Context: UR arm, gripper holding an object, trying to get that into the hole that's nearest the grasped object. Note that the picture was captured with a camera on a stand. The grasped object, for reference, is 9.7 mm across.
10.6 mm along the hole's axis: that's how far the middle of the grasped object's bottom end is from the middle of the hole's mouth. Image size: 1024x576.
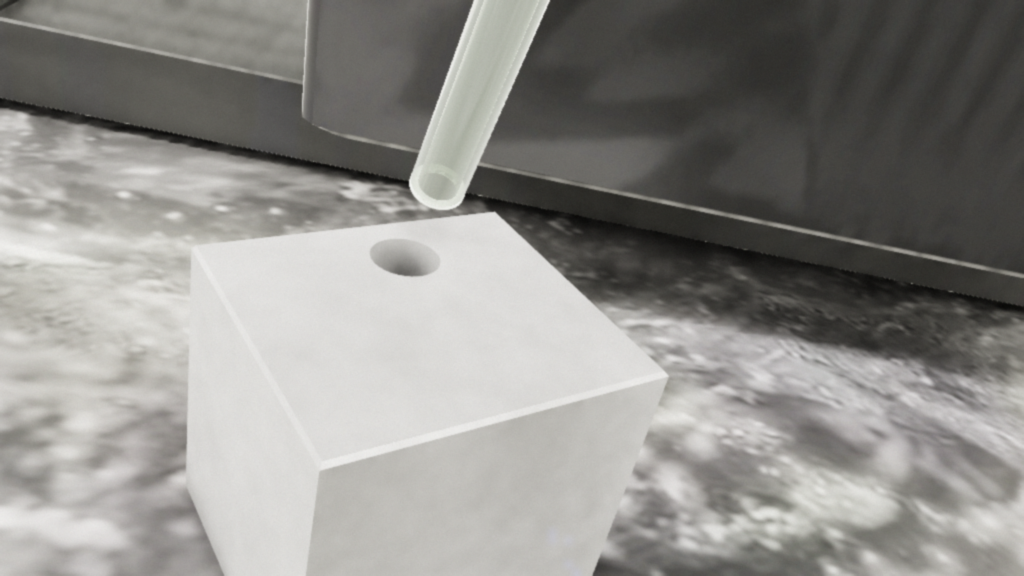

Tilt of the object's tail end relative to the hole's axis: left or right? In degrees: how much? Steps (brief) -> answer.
Lower end at [436, 188]
30 mm back along its center line: [490, 54]
If it were straight, that would be at [468, 16]
The difference has a component of 26.6 px right
At about 6.63 px/mm, that's 26.6 / 6.63 = 4.0 mm
Its tail end leans asin(4.0 / 30) = 8° that way, so its lower end points left
Answer: 8 deg right
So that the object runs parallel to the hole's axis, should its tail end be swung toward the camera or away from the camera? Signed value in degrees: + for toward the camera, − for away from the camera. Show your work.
If it were straight, the object would be seen about 64° from end-on
It's seen about 45° from end-on
Its tail end leans 64 - 45 = 19° toward the camera, so its lower end points away from the camera
Answer: -19
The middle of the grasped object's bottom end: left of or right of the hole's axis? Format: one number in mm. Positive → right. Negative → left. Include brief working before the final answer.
Lower end at [436, 188], hole at [405, 257]
Gap along the axis ≈ 10.6 mm
Pushed straight in, it lands at [427, 240]
Its miss has a component of 18.6 px right
Scale that way ≈ 5.73 px/mm
Offset = 18.6 / 5.73 = 3.2 mm
Answer: +3.2
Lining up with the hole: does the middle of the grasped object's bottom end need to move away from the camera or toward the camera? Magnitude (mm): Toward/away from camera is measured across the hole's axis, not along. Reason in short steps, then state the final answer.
Lower end at [436, 188], hole at [405, 257]
Gap along the axis ≈ 10.6 mm
Pushed straight in, it lands at [427, 240]
Its miss has a component of 19.9 px away from the camera
Scale that way ≈ 2.86 px/mm
Offset = 19.9 / 2.86 = 7.0 mm
Answer: 7.0 mm toward
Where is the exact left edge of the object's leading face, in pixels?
[409, 180]
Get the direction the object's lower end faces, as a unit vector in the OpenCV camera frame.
[-0.33, 0.57, 0.75]
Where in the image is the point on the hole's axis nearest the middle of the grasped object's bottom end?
[414, 202]
